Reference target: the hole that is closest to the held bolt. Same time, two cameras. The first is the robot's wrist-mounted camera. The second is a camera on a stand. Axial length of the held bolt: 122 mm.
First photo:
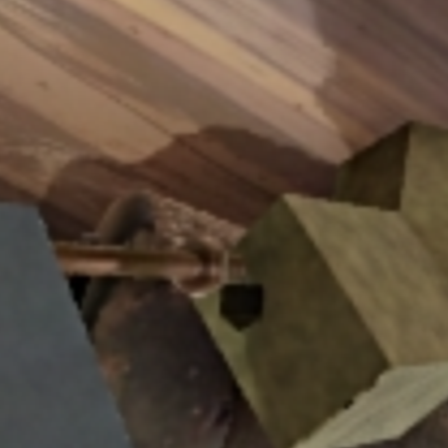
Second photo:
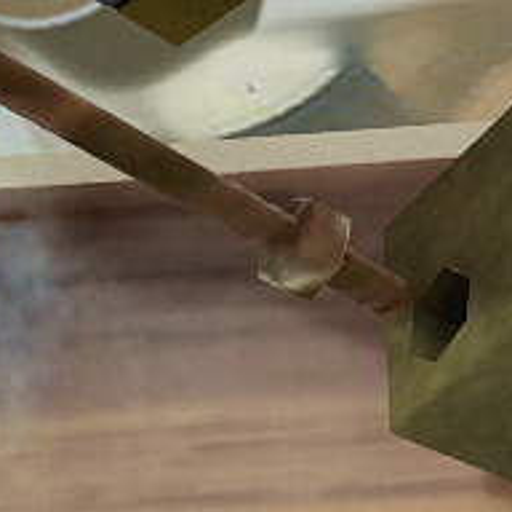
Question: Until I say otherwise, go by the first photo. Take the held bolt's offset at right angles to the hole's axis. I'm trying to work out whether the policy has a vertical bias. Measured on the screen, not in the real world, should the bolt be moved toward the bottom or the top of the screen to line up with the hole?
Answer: Bottom
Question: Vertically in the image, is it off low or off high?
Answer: High
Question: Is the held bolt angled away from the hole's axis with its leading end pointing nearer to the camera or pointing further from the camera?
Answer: further
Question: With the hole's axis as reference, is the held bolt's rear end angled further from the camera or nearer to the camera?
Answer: nearer
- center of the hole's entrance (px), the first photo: (241, 301)
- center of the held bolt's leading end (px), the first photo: (236, 268)
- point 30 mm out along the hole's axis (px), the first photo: (133, 298)
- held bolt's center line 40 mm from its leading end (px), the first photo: (98, 260)
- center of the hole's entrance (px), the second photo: (439, 313)
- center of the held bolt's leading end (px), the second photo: (396, 300)
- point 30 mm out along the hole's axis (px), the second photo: (191, 201)
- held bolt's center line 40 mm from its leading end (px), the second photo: (70, 116)
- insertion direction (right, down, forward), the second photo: [0.76, 0.31, 0.57]
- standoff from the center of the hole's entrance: 2 mm
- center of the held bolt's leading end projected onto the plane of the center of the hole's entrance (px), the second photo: (412, 307)
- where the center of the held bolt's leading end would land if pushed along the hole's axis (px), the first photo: (243, 268)
